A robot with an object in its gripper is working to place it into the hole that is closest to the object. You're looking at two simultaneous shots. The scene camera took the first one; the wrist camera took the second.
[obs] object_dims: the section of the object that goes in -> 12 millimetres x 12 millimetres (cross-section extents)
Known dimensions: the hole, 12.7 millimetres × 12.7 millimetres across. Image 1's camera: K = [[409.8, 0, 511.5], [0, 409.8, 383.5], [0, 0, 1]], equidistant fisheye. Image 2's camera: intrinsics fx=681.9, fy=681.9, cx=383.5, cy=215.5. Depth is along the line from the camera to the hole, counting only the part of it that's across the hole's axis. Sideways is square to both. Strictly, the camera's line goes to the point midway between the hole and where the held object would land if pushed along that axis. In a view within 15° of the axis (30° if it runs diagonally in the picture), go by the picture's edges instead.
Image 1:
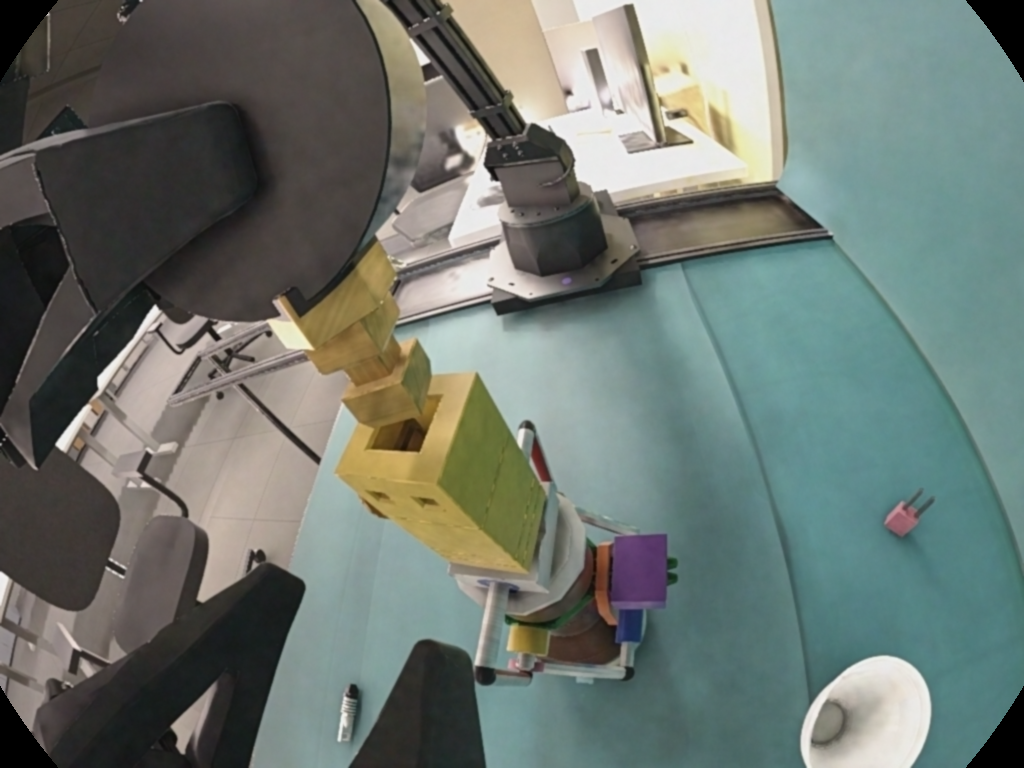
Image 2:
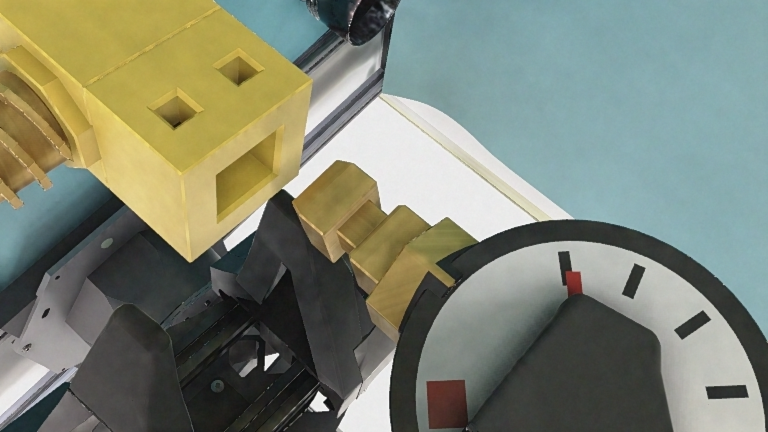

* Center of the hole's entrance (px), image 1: [403, 422]
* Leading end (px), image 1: [403, 402]
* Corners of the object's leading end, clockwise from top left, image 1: [385, 390], [435, 374], [425, 417], [370, 432]
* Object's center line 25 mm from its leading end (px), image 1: [323, 283]
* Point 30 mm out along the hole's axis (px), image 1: [314, 310]
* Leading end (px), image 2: [319, 193]
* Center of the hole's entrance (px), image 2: [249, 175]
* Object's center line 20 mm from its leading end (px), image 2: [409, 270]
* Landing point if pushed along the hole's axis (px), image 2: [278, 159]
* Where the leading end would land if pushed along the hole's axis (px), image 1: [427, 432]
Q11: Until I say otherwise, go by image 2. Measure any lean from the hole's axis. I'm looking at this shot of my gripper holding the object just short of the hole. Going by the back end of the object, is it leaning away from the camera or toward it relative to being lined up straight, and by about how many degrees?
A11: Toward the camera, 7°
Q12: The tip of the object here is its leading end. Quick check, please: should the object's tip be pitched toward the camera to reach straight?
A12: Yes
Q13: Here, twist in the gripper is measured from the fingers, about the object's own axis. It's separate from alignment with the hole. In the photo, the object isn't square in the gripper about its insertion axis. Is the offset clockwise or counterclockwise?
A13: Counterclockwise
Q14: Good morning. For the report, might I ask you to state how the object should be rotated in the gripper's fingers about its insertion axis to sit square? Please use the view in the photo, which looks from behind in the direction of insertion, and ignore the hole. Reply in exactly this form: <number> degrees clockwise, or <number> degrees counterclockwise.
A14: 8 degrees clockwise
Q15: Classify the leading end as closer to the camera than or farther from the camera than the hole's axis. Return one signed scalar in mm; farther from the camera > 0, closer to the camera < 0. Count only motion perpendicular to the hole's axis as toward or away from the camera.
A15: +5.1
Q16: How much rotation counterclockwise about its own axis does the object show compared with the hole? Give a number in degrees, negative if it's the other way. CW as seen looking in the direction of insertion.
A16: +15
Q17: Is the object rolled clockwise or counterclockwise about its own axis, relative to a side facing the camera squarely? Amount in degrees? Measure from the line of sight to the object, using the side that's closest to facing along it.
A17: 14 degrees clockwise
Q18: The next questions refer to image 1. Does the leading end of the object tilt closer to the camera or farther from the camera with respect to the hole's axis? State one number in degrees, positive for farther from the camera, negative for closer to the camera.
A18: -7
